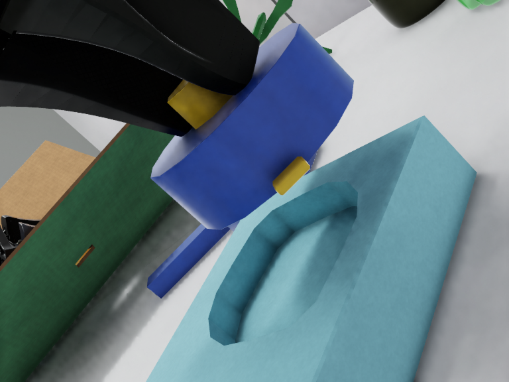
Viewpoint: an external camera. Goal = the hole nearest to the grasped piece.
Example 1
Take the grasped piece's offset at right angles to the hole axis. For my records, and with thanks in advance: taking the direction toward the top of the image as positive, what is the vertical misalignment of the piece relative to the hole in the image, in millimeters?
+26.6 mm
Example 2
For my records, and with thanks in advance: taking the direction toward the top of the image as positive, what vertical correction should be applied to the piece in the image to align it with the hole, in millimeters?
-26.6 mm
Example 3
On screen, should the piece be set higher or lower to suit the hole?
lower
